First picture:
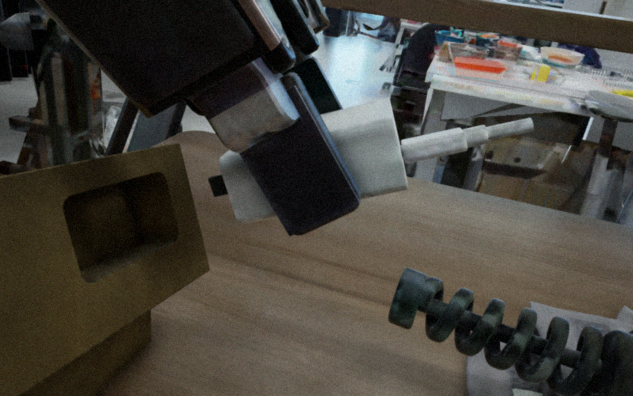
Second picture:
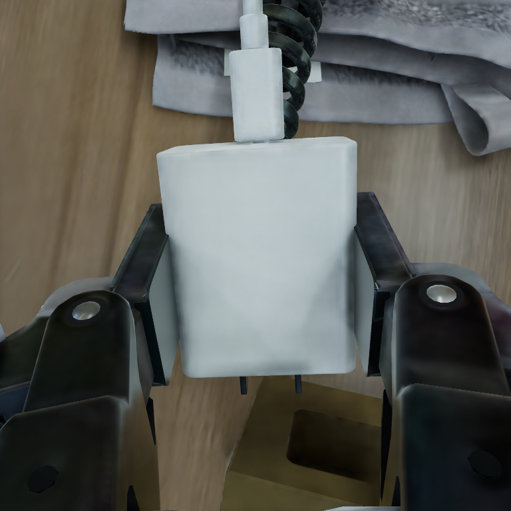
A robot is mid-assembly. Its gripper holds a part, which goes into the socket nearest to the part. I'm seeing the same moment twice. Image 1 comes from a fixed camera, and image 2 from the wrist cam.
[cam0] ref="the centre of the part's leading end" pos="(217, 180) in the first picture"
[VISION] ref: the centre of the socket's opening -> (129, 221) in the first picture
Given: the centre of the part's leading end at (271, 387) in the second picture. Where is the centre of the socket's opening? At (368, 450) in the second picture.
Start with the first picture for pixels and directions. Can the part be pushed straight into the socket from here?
No. Tilt the part's tail end 4° down in the image and 10° toward the camera, pivoting on its leading end. Turn it 9° clockwise, as seen from its tail end. Move the part 7.7 mm down in the image and 24.9 mm toward the camera. Then push it straight in.
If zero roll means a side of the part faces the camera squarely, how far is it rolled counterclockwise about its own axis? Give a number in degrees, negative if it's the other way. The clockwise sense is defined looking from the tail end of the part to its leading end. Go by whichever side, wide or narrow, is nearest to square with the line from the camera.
13
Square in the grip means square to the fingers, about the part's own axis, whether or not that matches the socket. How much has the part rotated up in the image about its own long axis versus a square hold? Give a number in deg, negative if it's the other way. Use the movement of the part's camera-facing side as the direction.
1
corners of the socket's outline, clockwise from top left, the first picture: (59, 198), (163, 170), (181, 239), (84, 287)
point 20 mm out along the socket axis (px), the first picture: (190, 213)
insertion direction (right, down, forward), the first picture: [-0.92, 0.13, 0.36]
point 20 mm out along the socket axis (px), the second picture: (386, 379)
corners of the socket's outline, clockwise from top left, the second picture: (294, 406), (444, 441), (462, 506), (283, 461)
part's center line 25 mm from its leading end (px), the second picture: (265, 288)
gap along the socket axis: 14.1 mm
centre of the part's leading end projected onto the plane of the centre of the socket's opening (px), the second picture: (263, 437)
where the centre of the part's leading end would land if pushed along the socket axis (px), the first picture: (180, 187)
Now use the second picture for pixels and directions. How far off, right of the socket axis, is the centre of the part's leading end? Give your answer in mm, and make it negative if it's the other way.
-25.4
